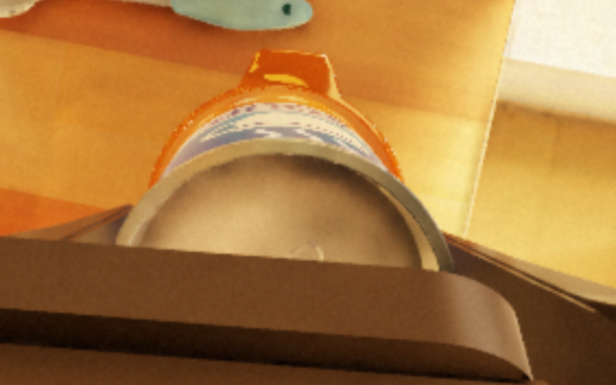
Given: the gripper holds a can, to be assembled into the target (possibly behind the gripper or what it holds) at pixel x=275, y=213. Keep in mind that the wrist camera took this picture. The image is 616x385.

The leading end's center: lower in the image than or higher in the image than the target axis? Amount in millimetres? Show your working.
Leading end at [273, 198], target at [275, 213]
Gap along the axis ≈ 8.9 mm
Pushed straight in, it lands at [272, 196]
Its miss has a component of 16.7 px up in the image
Scale that way ≈ 3.09 px/mm
Offset = 16.7 / 3.09 = 5.4 mm
Answer: higher, 5.4 mm
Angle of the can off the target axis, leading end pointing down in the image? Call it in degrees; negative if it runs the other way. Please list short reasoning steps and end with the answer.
Leading end at [273, 198]
30 mm back along its center line: [274, 230]
If it were straight, that would be at [275, 207]
The difference has a component of 23.0 px down in the image
At about 3.79 px/mm, that's 23.0 / 3.79 = 6.1 mm
Its rear end leans asin(6.1 / 30) = 12° that way, so its leading end points up in the image
Answer: -12
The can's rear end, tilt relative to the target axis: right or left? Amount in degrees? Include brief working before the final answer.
Leading end at [273, 198]
30 mm back along its center line: [274, 230]
If it were straight, that would be at [275, 207]
The difference has a component of 1.3 px left
At about 3.81 px/mm, that's 1.3 / 3.81 = 0.3 mm
Its rear end leans asin(0.3 / 30) = 1° that way, so its leading end points right
Answer: left, 1°
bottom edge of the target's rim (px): [275, 335]
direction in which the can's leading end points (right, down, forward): [0.04, -0.27, 0.96]
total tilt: 12°
